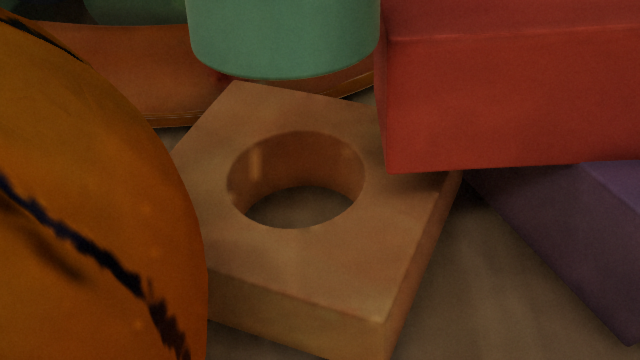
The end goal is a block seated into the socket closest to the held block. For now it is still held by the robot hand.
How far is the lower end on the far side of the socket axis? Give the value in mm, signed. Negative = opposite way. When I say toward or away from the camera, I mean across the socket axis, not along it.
-18.9

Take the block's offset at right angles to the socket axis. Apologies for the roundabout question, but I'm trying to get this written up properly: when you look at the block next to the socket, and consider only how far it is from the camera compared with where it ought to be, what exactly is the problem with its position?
It's too close to the camera

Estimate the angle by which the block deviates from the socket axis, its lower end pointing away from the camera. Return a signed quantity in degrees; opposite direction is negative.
-7
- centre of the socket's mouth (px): (297,176)
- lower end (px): (285,41)
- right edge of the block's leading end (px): (378,35)
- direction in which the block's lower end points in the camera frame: [0.03, 0.82, 0.56]
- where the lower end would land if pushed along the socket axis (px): (303,225)
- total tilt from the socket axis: 7 deg
